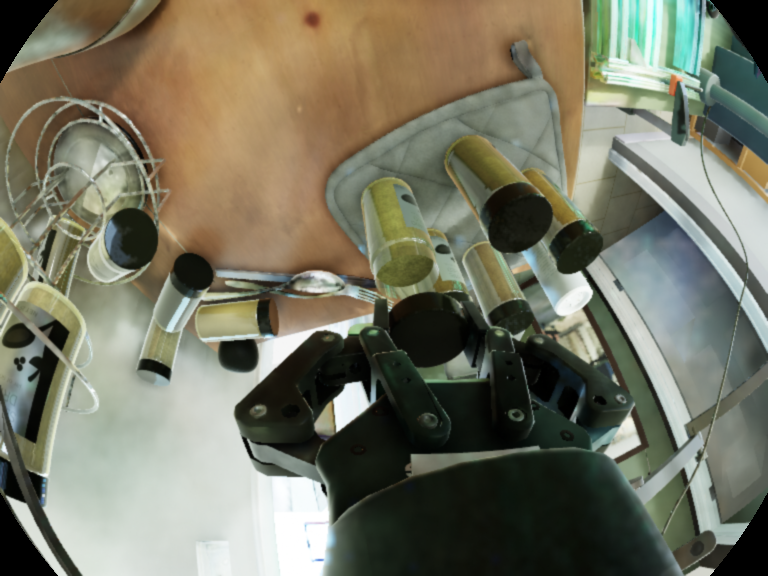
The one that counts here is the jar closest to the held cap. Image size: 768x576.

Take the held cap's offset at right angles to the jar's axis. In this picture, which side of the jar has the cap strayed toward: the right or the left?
It has strayed toward the right.

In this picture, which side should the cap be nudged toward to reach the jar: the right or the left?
It should be nudged toward the left.

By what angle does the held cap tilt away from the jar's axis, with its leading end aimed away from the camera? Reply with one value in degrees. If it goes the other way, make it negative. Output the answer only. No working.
14.7

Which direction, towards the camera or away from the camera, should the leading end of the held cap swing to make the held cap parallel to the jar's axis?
towards

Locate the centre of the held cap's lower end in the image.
[425, 323]

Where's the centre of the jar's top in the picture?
[404, 267]

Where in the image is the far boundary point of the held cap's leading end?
[430, 349]

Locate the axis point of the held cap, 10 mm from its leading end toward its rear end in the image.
[428, 336]

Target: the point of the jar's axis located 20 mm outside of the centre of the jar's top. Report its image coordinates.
[410, 292]

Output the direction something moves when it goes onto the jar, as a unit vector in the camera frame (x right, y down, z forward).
[-0.13, -0.76, 0.64]

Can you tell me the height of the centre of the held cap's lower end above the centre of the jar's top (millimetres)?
42.9 mm

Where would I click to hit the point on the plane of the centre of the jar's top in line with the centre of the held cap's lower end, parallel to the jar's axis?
[410, 267]

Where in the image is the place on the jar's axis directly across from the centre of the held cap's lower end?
[418, 324]
